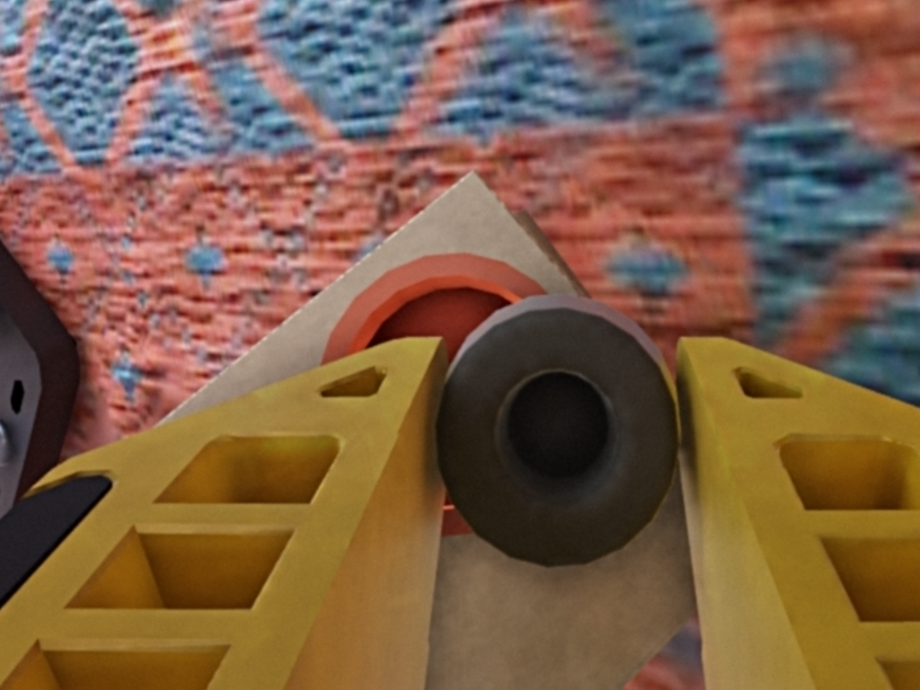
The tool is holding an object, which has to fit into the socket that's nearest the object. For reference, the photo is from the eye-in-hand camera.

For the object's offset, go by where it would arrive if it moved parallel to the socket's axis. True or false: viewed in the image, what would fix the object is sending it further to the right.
False
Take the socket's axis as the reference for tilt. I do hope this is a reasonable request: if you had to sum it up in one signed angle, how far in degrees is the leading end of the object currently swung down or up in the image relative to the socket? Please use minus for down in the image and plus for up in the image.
+10.1°
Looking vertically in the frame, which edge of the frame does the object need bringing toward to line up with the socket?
The top edge
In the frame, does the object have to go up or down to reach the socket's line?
It has to go up in the frame.
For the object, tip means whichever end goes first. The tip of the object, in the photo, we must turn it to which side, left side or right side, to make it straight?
left
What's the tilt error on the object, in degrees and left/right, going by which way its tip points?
1.5° right
